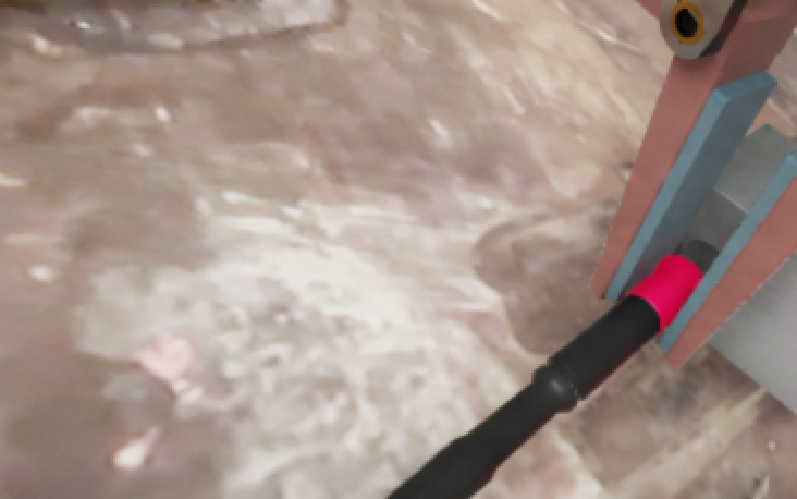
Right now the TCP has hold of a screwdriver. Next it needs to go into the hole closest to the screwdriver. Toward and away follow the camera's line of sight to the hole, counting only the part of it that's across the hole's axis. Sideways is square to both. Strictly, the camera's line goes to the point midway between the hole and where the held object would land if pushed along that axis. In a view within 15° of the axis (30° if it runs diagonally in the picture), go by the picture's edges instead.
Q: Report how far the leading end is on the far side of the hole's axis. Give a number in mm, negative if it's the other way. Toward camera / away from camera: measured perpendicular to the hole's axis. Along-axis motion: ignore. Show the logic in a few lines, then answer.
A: Leading end at (684, 278), hole at (705, 266)
Gap along the axis ≈ 9.4 mm
Pushed straight in, it lands at (706, 260)
Its miss has a component of 4.8 px toward the camera
Scale that way ≈ 2.49 px/mm
Offset = 4.8 / 2.49 = 1.9 mm
Answer: -1.9
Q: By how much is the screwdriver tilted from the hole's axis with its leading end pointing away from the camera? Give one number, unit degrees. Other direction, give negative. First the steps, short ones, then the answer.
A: If it were straight, the screwdriver would be seen about 53° from end-on
It's seen about 52° from end-on
Its rear end leans 53 - 52 = 1° toward the camera, so its leading end points away from the camera
Answer: 1
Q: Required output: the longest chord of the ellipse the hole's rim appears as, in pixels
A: 60 px
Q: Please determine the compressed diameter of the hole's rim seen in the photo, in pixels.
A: 38 px
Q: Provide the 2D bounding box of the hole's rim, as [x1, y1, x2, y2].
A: [681, 239, 730, 291]
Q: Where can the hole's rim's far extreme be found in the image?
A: (691, 278)
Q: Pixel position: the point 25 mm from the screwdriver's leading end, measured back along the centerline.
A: (614, 338)
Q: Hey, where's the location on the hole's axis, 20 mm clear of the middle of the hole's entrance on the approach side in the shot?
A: (655, 308)
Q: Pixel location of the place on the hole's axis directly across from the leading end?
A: (683, 285)
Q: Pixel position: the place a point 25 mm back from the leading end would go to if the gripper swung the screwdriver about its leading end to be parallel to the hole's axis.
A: (612, 338)
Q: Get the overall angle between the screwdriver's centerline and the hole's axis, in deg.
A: 1°
